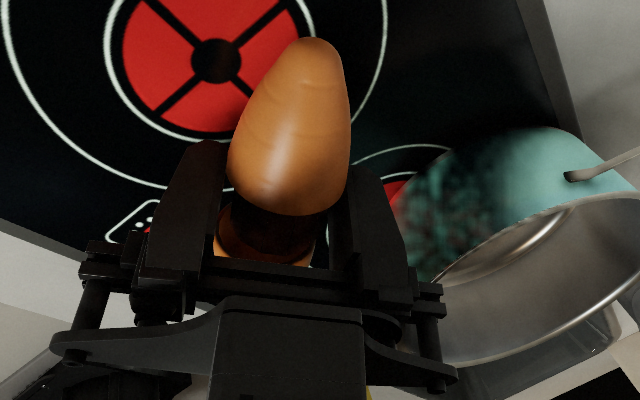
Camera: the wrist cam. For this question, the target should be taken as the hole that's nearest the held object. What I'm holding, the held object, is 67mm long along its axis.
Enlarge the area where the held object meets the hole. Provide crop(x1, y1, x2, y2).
crop(90, 0, 430, 340)
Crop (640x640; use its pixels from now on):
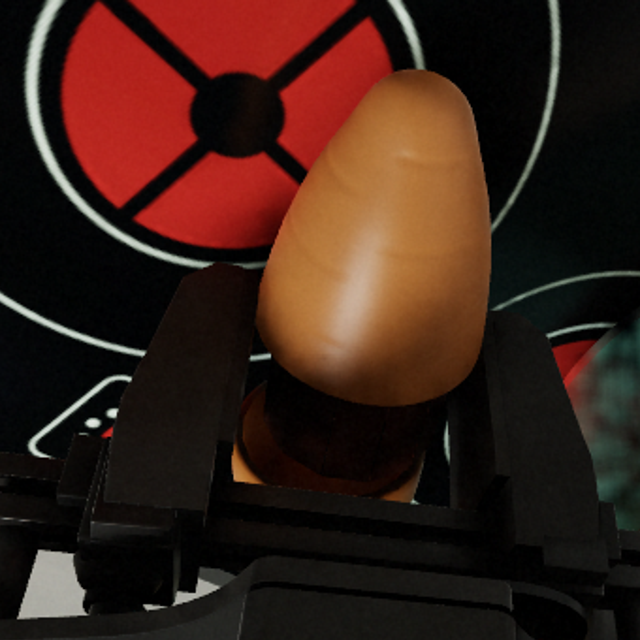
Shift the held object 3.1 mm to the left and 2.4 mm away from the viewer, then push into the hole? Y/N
No. Tilt the held object's rear end 5 degrees to the left, pivoting on its leading end. Then make that move, and slide it straight in.
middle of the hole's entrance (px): [331, 430]
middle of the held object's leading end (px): [349, 414]
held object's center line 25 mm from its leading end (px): [373, 312]
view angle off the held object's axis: 44 degrees
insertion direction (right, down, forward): [-0.14, 0.72, 0.68]
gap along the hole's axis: 7.3 mm
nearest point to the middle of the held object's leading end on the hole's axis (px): [333, 403]
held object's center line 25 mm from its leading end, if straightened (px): [361, 310]
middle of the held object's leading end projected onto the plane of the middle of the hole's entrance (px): [346, 441]
